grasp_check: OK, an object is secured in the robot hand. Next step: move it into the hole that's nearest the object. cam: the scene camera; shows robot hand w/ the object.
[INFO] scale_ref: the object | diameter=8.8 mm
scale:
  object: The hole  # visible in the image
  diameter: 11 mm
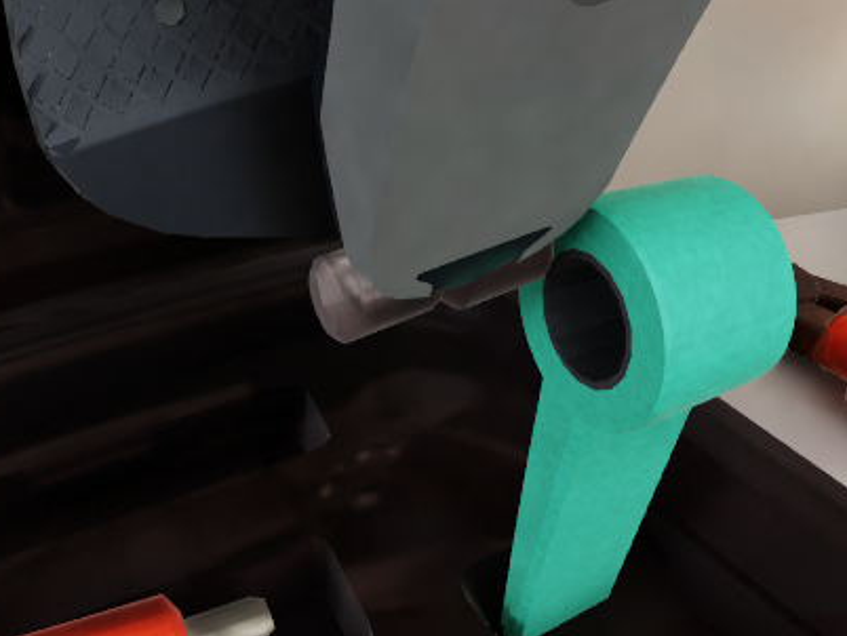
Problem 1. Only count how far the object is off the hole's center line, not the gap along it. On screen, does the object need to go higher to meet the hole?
No
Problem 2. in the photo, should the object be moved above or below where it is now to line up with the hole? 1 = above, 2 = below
2
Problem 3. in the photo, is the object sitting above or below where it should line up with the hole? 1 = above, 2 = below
1
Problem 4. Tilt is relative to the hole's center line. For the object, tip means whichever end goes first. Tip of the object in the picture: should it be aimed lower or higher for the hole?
lower
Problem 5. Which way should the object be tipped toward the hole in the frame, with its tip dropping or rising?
dropping
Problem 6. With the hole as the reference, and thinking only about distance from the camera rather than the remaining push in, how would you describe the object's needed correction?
Closer to the camera
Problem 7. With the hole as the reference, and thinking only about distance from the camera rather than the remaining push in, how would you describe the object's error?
Further from the camera than the target
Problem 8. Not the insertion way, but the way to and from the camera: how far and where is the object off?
3 mm too far from the camera
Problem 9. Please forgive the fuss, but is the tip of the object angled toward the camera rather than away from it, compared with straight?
Yes
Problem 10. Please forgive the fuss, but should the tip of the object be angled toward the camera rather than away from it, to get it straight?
No
